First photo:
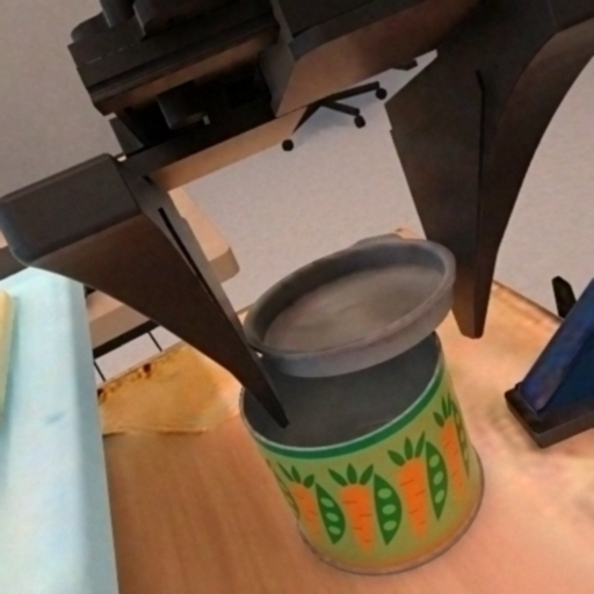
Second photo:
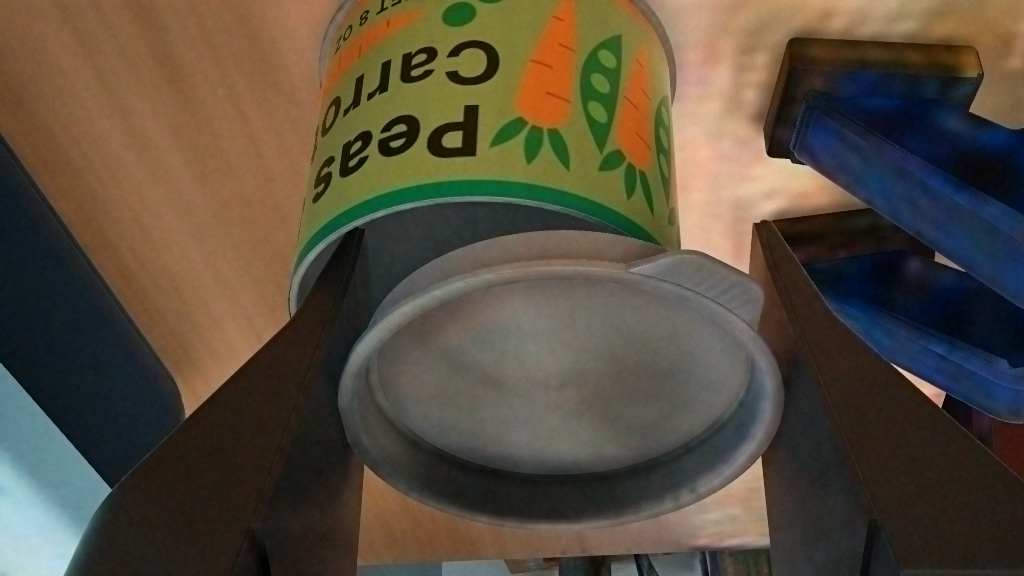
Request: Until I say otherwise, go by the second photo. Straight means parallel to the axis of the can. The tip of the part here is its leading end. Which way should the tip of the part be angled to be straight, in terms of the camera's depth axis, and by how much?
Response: Toward the camera, 6°

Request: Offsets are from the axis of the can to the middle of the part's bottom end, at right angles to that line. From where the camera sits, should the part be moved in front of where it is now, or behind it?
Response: behind

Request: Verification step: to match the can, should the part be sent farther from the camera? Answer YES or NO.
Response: YES

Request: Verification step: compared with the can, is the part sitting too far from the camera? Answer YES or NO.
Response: NO

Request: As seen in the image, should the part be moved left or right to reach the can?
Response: Left

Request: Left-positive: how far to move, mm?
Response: 11.4 mm

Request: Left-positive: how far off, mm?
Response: -11.4 mm
